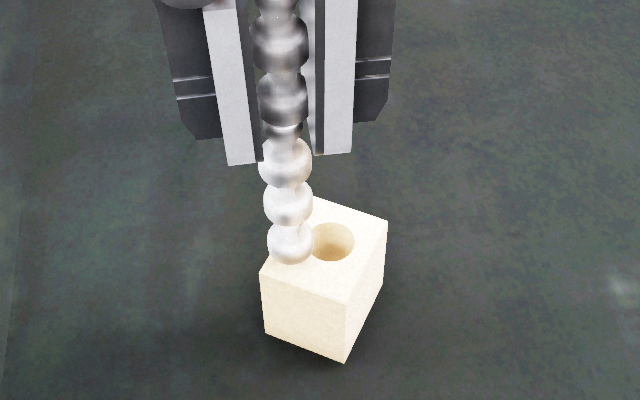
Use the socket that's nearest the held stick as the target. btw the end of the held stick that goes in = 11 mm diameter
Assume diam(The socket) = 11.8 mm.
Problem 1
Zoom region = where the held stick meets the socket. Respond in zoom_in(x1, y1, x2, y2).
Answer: zoom_in(150, 70, 380, 300)
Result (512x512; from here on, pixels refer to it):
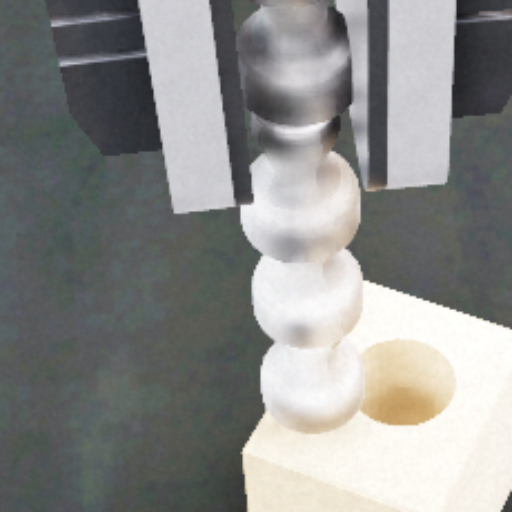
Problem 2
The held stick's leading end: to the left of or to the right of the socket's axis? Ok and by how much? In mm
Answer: Left, 9.4 mm
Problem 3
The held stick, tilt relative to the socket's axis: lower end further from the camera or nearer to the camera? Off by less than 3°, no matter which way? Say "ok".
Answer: Further
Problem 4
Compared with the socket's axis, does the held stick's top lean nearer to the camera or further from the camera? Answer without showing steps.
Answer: Nearer
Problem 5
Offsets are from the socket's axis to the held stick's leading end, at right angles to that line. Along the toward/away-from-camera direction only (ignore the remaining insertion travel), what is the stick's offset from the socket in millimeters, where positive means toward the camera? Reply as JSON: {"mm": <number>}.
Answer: {"mm": 1.5}
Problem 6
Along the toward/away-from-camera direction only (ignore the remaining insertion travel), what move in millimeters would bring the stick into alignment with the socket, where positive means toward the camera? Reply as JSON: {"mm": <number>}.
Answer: {"mm": -1.5}
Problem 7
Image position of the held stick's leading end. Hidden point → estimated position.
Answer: (313,392)
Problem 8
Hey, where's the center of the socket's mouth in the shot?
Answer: (401,381)
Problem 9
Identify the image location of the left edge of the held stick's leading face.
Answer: (262,393)
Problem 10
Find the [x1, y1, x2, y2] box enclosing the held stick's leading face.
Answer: [262, 349, 365, 436]
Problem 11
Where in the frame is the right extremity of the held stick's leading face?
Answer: (365,391)
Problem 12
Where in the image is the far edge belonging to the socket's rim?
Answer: (399,338)
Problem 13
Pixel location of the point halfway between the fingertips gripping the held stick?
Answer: (295,62)
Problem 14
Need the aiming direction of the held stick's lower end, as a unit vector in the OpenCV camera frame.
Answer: [0.00, 0.58, 0.81]
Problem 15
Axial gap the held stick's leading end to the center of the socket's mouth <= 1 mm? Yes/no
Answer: Yes
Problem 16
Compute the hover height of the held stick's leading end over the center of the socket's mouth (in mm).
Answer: 0.4 mm
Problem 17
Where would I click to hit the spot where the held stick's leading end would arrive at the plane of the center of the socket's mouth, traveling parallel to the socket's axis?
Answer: (313,394)
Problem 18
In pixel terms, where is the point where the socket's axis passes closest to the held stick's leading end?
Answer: (401,379)
